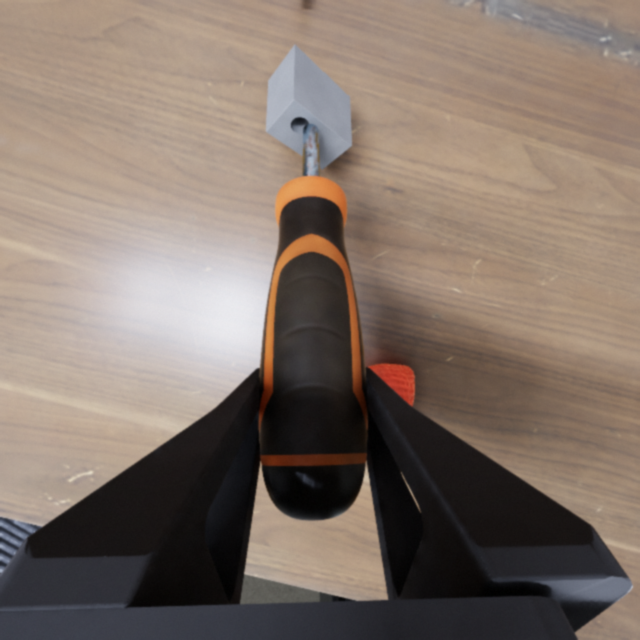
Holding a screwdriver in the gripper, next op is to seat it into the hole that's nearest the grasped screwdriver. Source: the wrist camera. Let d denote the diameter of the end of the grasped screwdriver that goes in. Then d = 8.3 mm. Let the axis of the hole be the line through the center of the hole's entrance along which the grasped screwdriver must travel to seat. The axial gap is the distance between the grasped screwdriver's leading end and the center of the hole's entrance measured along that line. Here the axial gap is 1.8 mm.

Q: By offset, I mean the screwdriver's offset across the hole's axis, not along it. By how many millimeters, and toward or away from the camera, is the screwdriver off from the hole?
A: 1.4 mm away from the camera.

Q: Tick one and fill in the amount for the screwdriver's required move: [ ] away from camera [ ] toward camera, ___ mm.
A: Toward camera, 1.4 mm

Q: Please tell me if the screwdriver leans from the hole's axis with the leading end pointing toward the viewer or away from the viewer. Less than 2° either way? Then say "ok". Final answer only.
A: away

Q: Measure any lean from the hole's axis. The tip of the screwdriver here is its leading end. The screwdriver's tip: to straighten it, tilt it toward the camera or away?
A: Toward, by 8.5°.

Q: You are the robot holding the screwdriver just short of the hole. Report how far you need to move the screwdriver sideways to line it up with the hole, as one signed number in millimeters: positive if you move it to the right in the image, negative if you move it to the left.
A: -5.5 mm

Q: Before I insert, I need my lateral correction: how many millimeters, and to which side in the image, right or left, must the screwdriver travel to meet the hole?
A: 5.5 mm, left

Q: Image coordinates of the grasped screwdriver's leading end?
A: [310, 131]

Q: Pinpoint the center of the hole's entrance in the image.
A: [300, 125]

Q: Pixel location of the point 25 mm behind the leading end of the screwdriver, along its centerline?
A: [311, 165]

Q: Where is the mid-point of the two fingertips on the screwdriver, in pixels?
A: [313, 380]

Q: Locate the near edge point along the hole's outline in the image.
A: [300, 117]

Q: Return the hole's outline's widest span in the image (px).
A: 19 px

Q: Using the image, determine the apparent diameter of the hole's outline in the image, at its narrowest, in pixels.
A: 16 px

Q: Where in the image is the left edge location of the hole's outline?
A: [290, 125]

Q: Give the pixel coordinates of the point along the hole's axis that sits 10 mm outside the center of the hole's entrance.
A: [299, 141]

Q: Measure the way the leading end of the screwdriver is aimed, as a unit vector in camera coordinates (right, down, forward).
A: [-0.02, -0.92, 0.40]

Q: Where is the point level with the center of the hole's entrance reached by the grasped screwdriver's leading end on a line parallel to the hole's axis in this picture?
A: [310, 128]

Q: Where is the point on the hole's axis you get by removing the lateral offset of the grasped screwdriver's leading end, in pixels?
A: [300, 128]
